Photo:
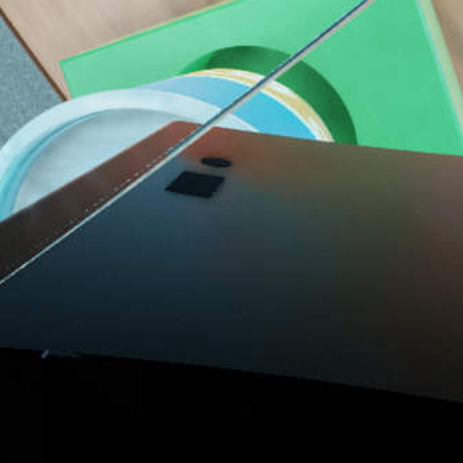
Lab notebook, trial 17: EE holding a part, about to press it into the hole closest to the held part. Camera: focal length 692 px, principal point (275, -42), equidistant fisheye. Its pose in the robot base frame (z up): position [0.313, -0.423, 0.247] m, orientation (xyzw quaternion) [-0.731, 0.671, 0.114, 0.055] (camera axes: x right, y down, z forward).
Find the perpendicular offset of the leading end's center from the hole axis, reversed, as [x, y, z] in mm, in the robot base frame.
[1.0, 0.1, 0.0]
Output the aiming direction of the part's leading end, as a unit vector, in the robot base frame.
[-0.19, 0.12, -0.98]
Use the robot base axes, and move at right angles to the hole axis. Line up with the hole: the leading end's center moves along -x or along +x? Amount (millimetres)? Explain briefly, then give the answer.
Move right ≈ 0.0 mm, along [0.08, -1.00, 0.00]
Move toward the bottom of the picture ≈ -1.0 mm, along [-1.00, -0.08, 0.00]
x: 0.0 × 0.08 + -1.0 × -1.0 = 1.0 mm
Answer: +x, 1.0 mm
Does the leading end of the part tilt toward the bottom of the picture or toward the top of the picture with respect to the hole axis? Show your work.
Leading end at (224, 185)
10 mm back along its center line: (217, 193)
If it were straight, that would be at (212, 199)
The difference has a component of 6.2 px toward the top of the picture
At about 3.5 px/mm, that's 6.2 / 3.5 = 1.8 mm
Its back end leans asin(1.8 / 10) = 10° that way, so its leading end points toward the bottom of the picture
Answer: Down
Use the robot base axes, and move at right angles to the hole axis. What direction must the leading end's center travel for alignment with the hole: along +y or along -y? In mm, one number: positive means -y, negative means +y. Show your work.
Move right ≈ 0.0 mm, along [0.08, -1.00, 0.00]
Move toward the bottom of the picture ≈ -1.0 mm, along [-1.00, -0.08, 0.00]
y: 0.0 × -1.0 + -1.0 × -0.08 = 0.1 mm
Answer: -0.1
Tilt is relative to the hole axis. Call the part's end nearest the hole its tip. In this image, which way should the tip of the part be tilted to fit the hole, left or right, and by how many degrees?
Right, 8 degrees
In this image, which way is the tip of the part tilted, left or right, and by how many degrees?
Left, 8 degrees
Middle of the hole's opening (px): (252, 148)
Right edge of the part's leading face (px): (343, 193)
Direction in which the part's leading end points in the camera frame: [0.10, 0.10, 0.99]
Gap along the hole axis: 27.9 mm
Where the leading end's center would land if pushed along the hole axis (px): (252, 151)
